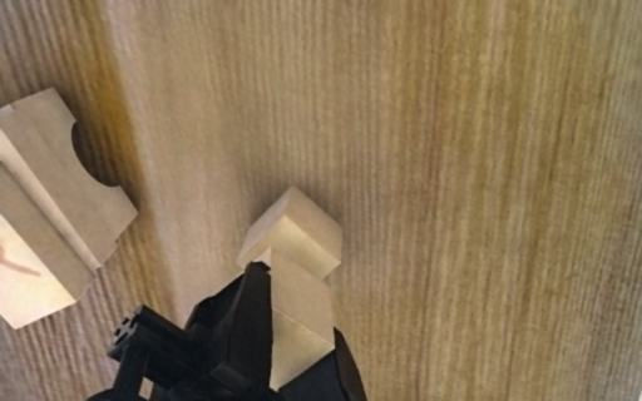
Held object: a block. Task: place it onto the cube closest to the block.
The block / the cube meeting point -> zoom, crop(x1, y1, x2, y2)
crop(150, 180, 350, 380)
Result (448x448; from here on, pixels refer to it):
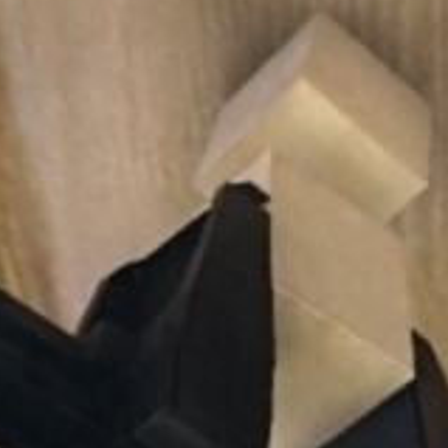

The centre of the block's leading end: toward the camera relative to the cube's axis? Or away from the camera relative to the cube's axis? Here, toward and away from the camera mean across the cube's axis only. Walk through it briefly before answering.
Leading end at (279, 243), cube at (309, 186)
Gap along the axis ≈ 12.3 mm
Pushed straight on, it lands at (289, 202)
Its miss has a component of 20.1 px away from the camera
Scale that way ≈ 4.85 px/mm
Offset = 20.1 / 4.85 = 4.1 mm
Final answer: Away

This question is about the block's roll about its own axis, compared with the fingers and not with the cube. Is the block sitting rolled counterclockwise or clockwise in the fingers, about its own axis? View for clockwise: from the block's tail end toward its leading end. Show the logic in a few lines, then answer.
Across its leading end, its midline runs from (211, 198) to (344, 285)
Square in the fingers, that would run from (216, 194) to (338, 289)
So it's rolled about 5° counterclockwise
Final answer: Counterclockwise

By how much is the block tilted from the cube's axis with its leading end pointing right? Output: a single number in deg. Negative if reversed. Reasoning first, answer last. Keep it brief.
Leading end at (279, 243)
20 mm back along its center line: (277, 334)
If it were straight, that would be at (261, 321)
The difference has a component of 18.2 px right
At about 6.71 px/mm, that's 18.2 / 6.71 = 2.7 mm
Its tail end leans asin(2.7 / 20) = 8° that way, so its leading end points left
Final answer: -8

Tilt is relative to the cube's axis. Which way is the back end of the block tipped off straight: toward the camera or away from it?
The back end is tipped away from the camera.

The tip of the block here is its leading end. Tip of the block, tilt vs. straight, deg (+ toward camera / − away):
6°

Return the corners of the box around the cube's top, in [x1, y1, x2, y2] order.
[188, 77, 431, 286]

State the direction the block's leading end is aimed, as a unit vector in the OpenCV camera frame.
[-0.06, -0.53, 0.85]

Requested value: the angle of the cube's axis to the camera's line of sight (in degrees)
33 degrees
